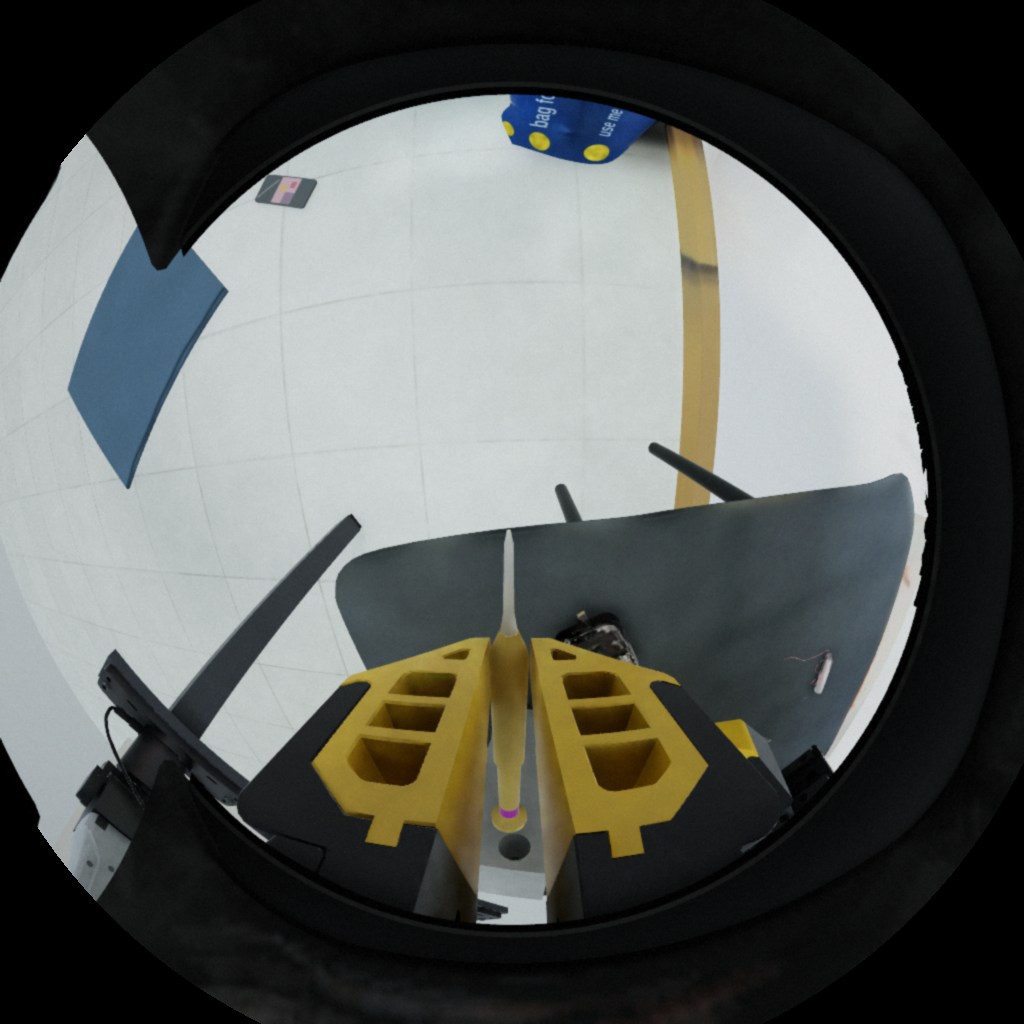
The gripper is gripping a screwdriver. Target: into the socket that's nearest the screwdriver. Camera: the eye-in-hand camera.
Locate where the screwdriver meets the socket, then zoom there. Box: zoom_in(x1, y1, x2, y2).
zoom_in(450, 750, 600, 900)
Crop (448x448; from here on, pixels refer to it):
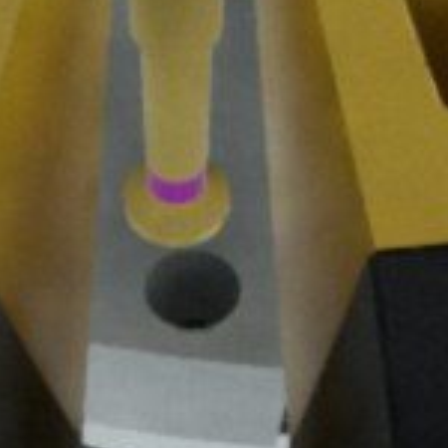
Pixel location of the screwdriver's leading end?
x=176, y=206
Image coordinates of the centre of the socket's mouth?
x=192, y=289
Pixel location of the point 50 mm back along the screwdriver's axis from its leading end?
x=176, y=20
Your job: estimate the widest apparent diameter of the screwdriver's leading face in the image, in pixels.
105 px
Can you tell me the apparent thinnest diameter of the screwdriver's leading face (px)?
86 px
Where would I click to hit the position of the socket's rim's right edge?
x=240, y=287
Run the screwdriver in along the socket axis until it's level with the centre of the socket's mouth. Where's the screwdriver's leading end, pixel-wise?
x=180, y=288
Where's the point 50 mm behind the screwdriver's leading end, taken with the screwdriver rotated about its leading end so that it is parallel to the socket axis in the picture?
x=170, y=13
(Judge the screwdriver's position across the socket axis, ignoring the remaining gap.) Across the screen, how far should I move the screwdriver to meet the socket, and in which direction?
1.9 mm to the right
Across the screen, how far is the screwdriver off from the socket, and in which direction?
1.9 mm to the left
